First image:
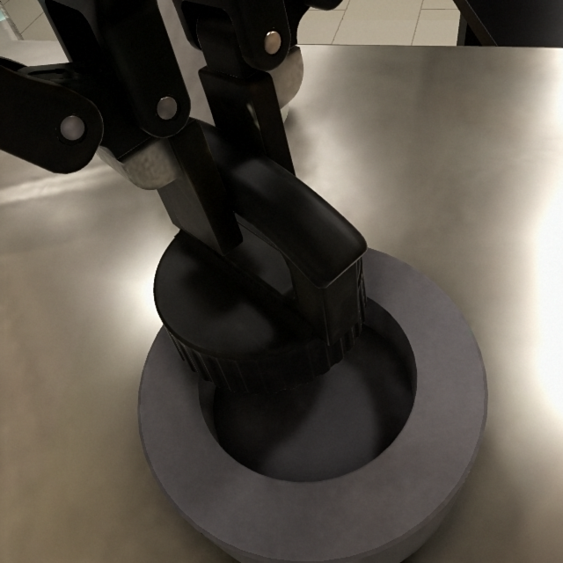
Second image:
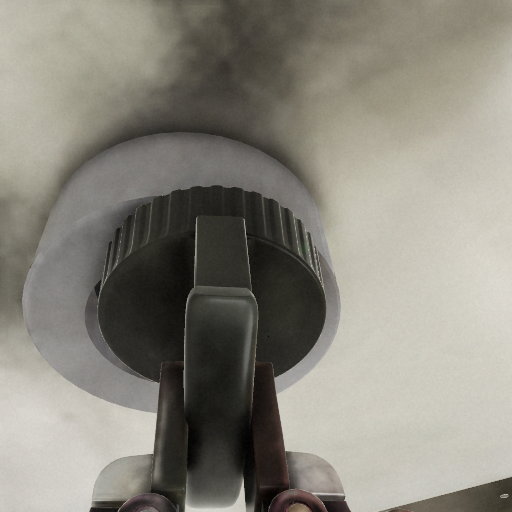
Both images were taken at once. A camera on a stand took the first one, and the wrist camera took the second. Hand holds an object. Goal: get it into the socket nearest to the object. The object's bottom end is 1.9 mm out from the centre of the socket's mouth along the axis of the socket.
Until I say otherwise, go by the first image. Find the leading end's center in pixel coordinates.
(267, 305)
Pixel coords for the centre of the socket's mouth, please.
(304, 370)
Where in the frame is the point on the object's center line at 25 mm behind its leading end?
(253, 259)
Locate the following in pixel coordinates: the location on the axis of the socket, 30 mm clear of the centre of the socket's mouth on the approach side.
(293, 321)
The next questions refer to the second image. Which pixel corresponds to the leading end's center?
(213, 274)
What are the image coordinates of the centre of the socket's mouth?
(185, 325)
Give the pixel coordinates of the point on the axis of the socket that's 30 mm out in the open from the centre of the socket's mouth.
(182, 395)
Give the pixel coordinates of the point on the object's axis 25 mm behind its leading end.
(214, 330)
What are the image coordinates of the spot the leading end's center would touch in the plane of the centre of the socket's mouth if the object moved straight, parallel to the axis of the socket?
(213, 270)
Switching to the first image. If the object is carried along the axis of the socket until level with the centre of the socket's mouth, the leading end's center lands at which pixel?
(268, 308)
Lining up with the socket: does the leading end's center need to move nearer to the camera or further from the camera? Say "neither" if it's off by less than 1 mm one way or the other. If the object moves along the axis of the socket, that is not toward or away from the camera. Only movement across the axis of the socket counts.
Nearer
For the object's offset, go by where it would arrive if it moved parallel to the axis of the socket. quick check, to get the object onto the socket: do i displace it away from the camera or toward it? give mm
toward the camera, 27 mm
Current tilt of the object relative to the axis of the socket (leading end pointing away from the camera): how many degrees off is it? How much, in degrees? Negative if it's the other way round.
-1
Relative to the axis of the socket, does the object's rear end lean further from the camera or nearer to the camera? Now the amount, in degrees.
1° further
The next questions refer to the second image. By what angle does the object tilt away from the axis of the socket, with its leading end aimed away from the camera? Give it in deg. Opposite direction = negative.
1
